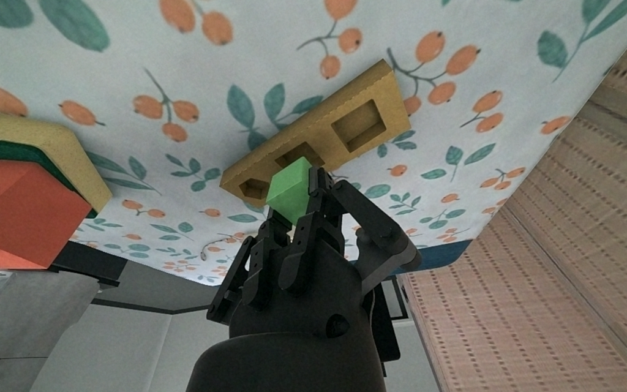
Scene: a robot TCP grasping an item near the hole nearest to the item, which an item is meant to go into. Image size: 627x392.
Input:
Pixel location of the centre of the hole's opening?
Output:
(301, 163)

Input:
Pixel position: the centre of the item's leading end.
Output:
(299, 179)

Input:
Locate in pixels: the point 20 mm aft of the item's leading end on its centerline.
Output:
(298, 192)

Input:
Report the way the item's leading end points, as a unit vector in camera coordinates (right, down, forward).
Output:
[-0.01, -0.64, 0.77]

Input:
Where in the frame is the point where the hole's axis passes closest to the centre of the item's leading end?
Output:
(302, 177)

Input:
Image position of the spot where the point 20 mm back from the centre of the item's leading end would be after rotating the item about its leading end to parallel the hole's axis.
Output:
(300, 196)

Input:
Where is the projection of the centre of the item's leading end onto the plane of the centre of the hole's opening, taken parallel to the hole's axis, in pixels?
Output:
(299, 164)

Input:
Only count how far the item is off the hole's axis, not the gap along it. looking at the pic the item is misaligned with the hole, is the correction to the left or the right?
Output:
to the right

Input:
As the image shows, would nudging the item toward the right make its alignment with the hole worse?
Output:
No

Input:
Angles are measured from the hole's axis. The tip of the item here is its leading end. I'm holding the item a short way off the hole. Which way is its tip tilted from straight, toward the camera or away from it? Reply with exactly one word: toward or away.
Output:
away

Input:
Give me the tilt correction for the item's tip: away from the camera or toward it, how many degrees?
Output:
Toward the camera, 11.7°

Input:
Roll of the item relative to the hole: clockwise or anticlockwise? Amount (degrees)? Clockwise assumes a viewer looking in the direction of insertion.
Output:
anticlockwise, 1.6°

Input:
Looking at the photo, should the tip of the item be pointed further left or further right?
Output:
It should be pointed further left.

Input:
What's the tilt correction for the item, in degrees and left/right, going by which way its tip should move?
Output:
4.0° left

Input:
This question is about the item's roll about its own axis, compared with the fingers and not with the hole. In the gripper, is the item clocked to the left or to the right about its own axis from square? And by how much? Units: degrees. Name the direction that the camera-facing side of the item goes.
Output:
right, 1.7°

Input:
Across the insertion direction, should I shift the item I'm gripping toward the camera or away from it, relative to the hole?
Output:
I should shift it toward the camera.

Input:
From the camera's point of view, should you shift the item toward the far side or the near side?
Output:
The near side
